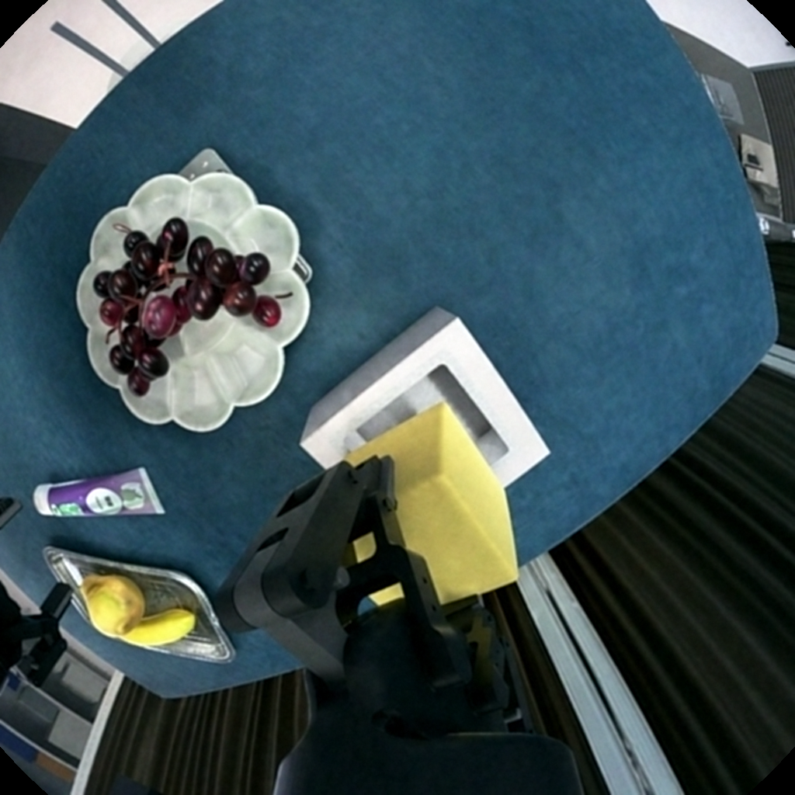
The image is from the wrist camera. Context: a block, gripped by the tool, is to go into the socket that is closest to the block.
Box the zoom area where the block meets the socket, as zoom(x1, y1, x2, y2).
zoom(220, 260, 540, 580)
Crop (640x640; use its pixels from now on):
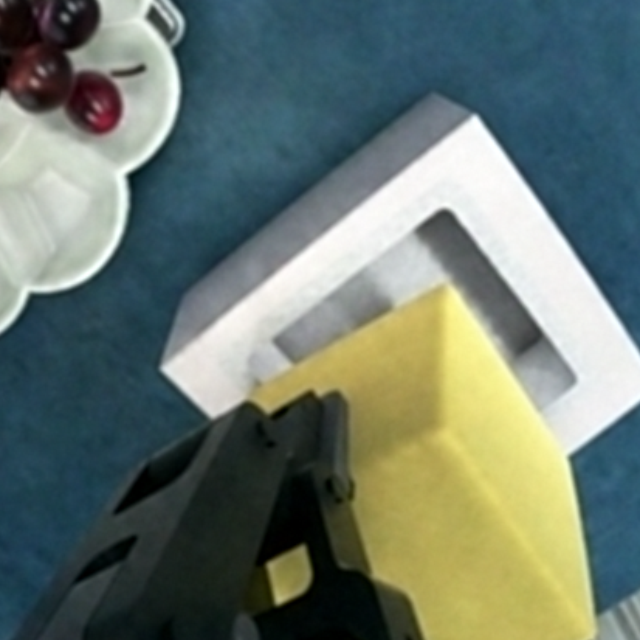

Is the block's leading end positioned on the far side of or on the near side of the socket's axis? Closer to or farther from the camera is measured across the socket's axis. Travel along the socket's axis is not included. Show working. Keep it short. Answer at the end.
Leading end at (409, 428), socket at (419, 374)
Gap along the axis ≈ 10.4 mm
Pushed straight in, it lands at (403, 410)
Its miss has a component of 29.9 px to the far side
Scale that way ≈ 2.83 px/mm
Offset = 29.9 / 2.83 = 10.6 mm
Answer: far side

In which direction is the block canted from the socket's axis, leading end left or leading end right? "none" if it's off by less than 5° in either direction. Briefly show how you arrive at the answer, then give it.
Leading end at (409, 428)
50 mm back along its center line: (392, 545)
If it were straight, that would be at (442, 539)
The difference has a component of 49.3 px left
At about 4.24 px/mm, that's 49.3 / 4.24 = 11.6 mm
Its rear end leans asin(11.6 / 50) = 13° that way, so its leading end points right
Answer: right

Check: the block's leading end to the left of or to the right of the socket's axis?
left

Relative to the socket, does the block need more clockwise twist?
No.

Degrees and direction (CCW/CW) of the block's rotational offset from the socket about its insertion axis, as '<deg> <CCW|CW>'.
4 CW
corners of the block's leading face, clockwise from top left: (246, 390), (447, 275), (569, 461), (377, 547)
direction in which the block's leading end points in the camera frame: [0.14, -0.37, 0.92]
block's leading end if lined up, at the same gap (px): (426, 390)
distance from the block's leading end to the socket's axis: 13.3 mm
